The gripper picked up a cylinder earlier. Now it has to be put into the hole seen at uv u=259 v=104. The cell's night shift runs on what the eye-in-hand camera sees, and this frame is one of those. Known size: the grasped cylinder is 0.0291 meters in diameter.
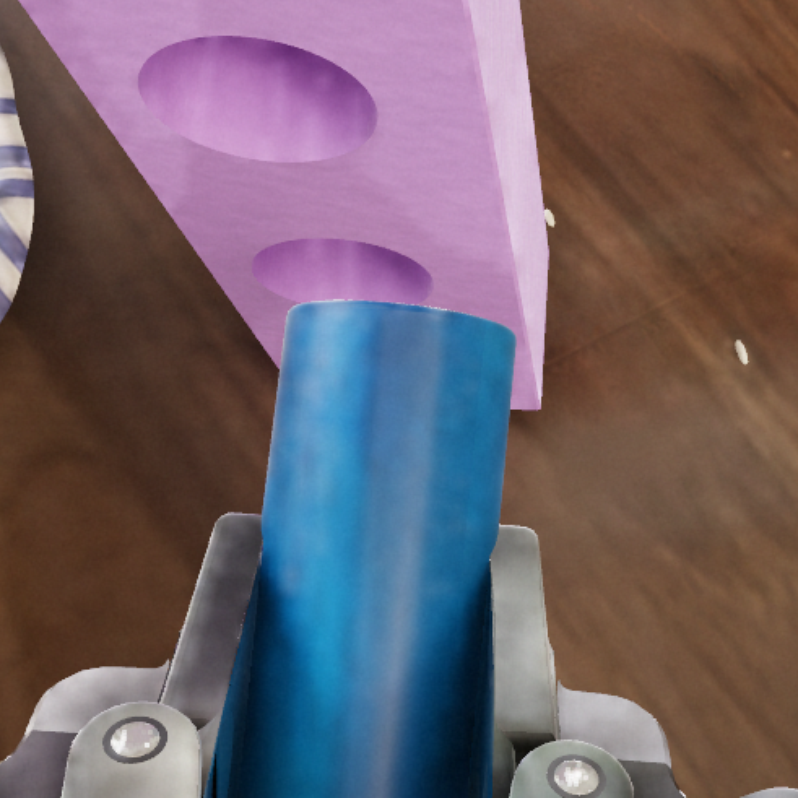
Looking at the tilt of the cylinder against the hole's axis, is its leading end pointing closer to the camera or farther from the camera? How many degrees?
Closer, 13°
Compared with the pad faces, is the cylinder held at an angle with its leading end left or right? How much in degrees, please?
Right, 1°
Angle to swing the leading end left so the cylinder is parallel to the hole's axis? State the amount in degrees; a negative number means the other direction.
0
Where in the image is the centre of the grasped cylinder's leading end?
(403, 321)
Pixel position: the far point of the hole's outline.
(259, 160)
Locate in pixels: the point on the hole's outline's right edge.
(377, 121)
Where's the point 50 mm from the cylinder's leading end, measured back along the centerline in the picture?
(359, 727)
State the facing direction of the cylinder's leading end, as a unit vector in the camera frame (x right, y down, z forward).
[0.09, -0.98, 0.16]
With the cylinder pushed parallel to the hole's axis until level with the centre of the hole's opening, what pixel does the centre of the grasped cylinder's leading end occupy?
(422, 125)
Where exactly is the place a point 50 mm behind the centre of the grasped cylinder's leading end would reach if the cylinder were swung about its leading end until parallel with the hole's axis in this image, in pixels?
(364, 732)
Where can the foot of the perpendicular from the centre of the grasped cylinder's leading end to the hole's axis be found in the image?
(230, 302)
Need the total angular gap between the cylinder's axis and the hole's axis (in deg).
13°
